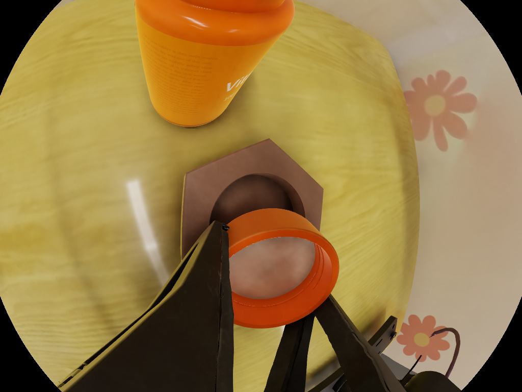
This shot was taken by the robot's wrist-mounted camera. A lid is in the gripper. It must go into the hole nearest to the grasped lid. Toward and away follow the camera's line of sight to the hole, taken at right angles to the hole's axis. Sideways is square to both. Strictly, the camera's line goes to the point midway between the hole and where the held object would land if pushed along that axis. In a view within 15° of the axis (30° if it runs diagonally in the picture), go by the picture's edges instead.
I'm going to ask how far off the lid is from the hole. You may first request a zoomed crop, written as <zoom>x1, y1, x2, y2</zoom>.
<zoom>140, 110, 380, 350</zoom>
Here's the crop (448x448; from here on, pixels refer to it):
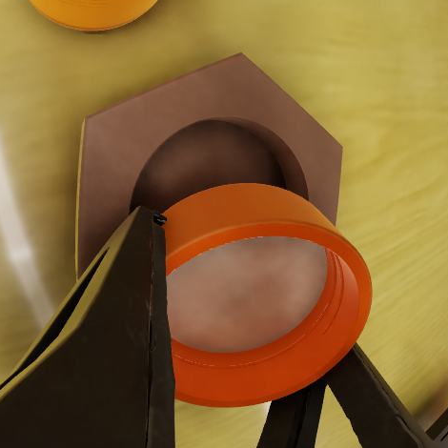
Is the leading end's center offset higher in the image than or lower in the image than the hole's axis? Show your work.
Leading end at [236, 280], hole at [228, 217]
Gap along the axis ≈ 10.5 mm
Pushed straight in, it lands at [218, 267]
Its miss has a component of 48.4 px down in the image
Scale that way ≈ 3.89 px/mm
Offset = 48.4 / 3.89 = 12.4 mm
=> Lower
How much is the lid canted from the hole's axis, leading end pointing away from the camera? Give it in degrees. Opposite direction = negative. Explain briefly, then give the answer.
Leading end at [236, 280]
10 mm back along its center line: [245, 307]
If it were straight, that would be at [257, 296]
The difference has a component of 2.4 px closer to the camera
At about 3.82 px/mm, that's 2.4 / 3.82 = 0.6 mm
Its tail end leans asin(0.6 / 10) = 3° that way, so its leading end points farther from the camera
=> 3
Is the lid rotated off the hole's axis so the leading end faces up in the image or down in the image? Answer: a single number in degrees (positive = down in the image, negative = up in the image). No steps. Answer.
-20
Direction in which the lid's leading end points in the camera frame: [-0.16, -0.29, 0.94]
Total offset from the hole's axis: 13.4 mm
